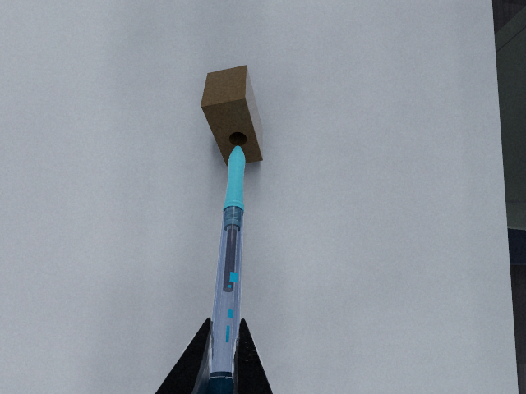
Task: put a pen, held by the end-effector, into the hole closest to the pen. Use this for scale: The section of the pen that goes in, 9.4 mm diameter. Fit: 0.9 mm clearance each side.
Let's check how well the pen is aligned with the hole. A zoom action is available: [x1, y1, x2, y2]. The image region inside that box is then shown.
[180, 90, 280, 190]
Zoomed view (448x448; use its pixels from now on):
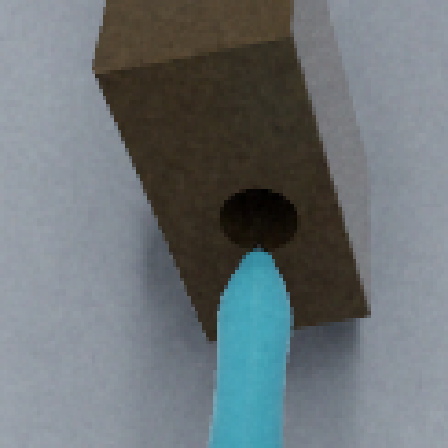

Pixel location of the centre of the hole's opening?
[259, 220]

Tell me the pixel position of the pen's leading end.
[260, 239]

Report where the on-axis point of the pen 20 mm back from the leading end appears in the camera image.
[253, 336]

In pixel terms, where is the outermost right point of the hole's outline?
[299, 223]

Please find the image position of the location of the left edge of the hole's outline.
[219, 217]

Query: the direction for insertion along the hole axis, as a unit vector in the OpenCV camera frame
[-0.01, -0.78, 0.63]

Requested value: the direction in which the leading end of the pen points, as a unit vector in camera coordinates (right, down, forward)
[-0.02, -0.73, 0.68]

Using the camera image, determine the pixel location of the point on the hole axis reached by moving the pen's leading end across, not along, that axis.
[257, 250]

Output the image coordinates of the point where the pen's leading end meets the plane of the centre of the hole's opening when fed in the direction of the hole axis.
[262, 209]

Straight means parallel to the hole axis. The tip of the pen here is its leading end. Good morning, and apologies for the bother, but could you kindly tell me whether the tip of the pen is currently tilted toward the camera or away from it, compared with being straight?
Away

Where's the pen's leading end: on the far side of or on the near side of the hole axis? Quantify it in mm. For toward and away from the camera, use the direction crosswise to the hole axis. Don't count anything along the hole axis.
Near side, 1.9 mm

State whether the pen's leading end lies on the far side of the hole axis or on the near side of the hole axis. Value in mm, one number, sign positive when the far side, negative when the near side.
-1.9

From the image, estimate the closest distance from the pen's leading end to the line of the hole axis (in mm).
2.0 mm
